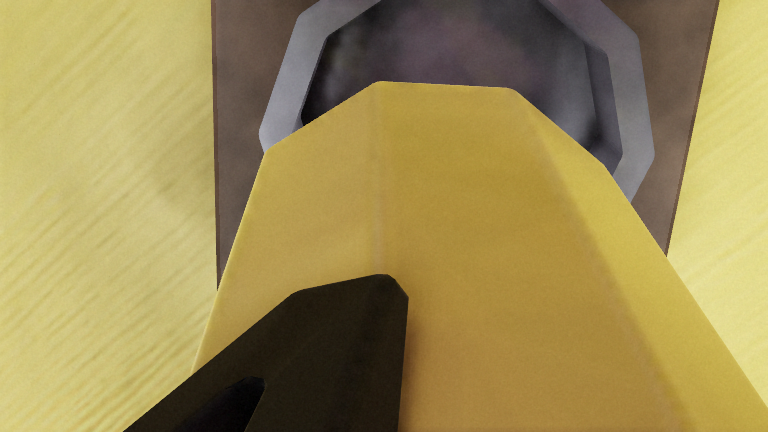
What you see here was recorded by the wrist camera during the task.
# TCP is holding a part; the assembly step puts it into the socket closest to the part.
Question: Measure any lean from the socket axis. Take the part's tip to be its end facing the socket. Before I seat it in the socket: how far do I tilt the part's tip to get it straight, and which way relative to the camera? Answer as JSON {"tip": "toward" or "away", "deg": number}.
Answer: {"tip": "away", "deg": 9}
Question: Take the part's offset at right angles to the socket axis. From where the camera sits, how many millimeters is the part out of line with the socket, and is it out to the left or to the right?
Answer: 13 mm, to the left
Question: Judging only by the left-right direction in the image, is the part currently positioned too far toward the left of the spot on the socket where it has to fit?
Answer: Yes
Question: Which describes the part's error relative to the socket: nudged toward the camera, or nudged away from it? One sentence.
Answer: It's nudged away from the camera.
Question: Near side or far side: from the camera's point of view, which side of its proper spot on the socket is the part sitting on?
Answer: Far side
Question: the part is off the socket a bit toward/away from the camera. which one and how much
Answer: away, 13 mm
